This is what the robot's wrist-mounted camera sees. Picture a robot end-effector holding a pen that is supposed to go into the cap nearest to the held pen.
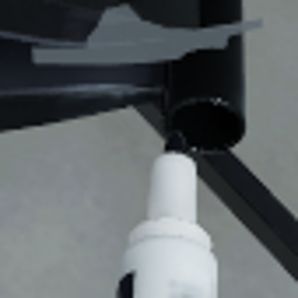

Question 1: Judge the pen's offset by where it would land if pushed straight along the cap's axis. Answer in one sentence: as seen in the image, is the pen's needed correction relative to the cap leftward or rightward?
Its needed correction is rightward.
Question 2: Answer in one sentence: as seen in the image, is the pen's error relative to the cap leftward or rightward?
Its error is leftward.
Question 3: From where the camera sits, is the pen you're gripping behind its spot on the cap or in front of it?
In front
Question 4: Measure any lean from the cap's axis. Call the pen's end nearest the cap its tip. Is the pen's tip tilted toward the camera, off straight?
No.
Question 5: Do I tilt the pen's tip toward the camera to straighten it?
Yes.
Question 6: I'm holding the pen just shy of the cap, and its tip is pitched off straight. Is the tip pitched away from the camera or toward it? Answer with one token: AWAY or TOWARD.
AWAY
